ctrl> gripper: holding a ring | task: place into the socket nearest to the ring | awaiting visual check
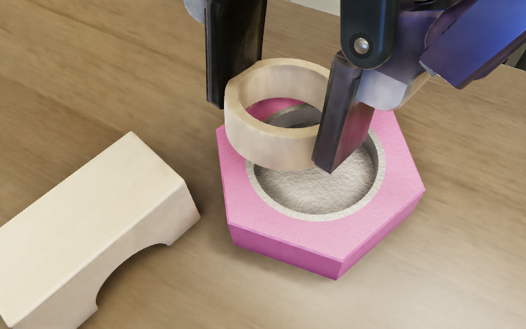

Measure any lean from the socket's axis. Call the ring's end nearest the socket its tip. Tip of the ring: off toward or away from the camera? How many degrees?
Toward, 12°

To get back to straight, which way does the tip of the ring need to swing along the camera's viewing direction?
Away from the camera

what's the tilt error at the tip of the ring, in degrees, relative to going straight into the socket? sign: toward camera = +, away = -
+12°

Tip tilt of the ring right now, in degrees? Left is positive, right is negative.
+5°

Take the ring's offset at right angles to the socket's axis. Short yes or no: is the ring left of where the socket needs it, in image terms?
Yes

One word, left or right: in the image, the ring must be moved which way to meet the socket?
right

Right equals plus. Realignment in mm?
11 mm

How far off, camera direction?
8 mm too far from the camera.

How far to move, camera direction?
8 mm toward the camera.
